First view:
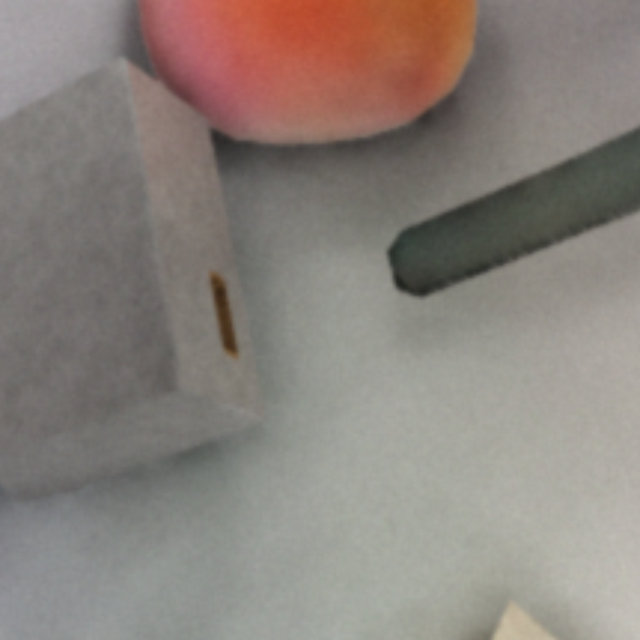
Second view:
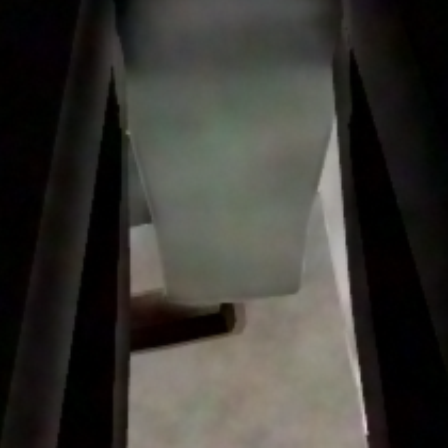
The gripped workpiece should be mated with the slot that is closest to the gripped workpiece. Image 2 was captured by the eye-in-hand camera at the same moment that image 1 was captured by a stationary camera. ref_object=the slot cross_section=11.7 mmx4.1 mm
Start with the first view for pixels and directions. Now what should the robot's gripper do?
Twist the gripped workpiece 7 degrees counterclockwise, as seen from its back end. Shift the gripped workpiece 3 mm up in the image and 4 mm away from the camera. Then push it straight in.
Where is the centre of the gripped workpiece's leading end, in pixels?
x=394, y=271
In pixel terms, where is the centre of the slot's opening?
x=223, y=314
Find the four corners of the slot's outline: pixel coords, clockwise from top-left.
x=209, y=274, x=224, y=282, x=237, y=354, x=223, y=348
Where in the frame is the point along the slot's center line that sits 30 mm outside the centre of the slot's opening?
x=409, y=240
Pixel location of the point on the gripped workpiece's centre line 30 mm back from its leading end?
x=608, y=180
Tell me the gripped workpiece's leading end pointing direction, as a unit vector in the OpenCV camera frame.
[-0.84, 0.37, 0.39]
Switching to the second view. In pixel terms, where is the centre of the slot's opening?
x=164, y=318
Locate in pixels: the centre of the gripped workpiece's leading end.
x=233, y=286
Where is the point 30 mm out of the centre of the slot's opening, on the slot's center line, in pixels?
x=166, y=255
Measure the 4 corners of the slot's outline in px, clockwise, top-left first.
x=92, y=304, x=229, y=278, x=237, y=331, x=99, y=358
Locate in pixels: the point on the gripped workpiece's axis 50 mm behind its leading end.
x=231, y=143
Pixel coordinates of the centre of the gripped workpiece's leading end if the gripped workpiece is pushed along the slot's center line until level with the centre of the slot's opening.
x=224, y=340
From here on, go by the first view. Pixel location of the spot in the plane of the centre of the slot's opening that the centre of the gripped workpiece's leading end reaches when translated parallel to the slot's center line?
x=220, y=339
